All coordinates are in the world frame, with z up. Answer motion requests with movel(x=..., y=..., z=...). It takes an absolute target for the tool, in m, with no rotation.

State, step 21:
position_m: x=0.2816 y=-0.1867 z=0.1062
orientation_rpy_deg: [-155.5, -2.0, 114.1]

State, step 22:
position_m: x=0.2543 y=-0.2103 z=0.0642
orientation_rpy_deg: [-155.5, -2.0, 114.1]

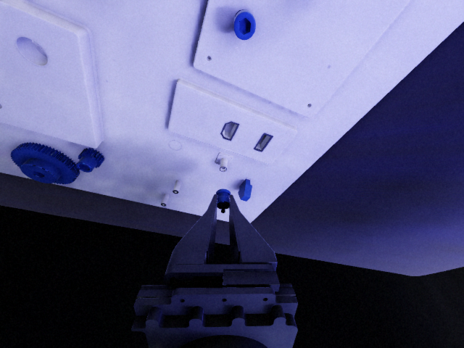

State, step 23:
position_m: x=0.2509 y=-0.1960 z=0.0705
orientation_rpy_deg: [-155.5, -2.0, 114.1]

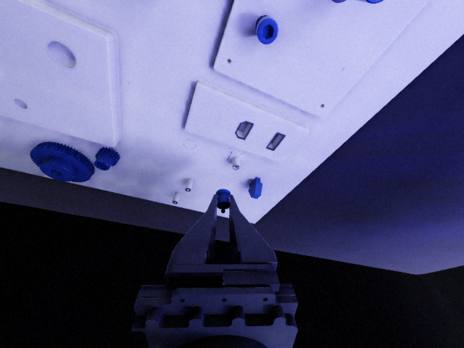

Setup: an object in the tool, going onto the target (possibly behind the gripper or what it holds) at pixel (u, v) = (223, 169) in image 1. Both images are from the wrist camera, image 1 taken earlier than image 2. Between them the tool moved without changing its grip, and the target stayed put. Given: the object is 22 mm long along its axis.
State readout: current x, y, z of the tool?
x=0.2509 y=-0.1960 z=0.0705
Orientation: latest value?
[-155.5, -2.0, 114.1]
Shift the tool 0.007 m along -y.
movel(x=0.2509, y=-0.2030, z=0.0705)
